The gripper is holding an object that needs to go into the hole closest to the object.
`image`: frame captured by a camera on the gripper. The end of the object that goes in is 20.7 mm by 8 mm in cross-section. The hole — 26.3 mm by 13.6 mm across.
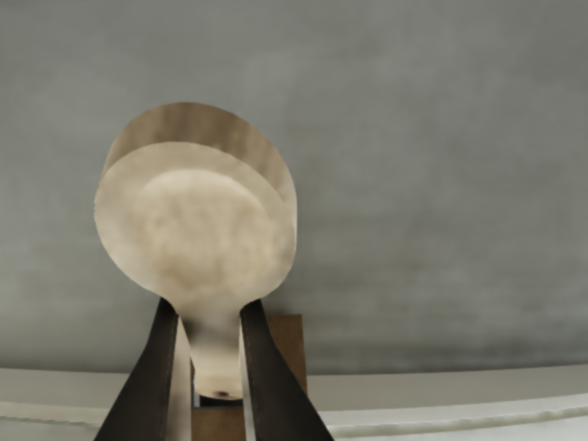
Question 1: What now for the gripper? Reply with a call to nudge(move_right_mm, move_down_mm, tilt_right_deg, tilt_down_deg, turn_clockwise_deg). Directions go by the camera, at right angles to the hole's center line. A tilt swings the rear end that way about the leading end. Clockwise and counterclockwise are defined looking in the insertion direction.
nudge(0.6, -0.8, 1, 0, -6)
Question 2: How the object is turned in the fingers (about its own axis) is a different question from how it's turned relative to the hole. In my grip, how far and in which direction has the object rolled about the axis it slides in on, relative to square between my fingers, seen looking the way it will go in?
7° clockwise
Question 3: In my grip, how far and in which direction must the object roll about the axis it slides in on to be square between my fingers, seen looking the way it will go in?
7° counterclockwise
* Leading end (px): [222, 390]
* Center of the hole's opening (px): [224, 390]
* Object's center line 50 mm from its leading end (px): [216, 353]
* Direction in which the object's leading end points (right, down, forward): [0.02, 0.41, 0.91]
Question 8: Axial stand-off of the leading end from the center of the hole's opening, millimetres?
Hard to tell when looking along the axis: roughly 0 to 21 mm. A side view would settle it.
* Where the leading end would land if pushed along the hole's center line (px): [223, 392]
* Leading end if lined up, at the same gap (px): [224, 388]
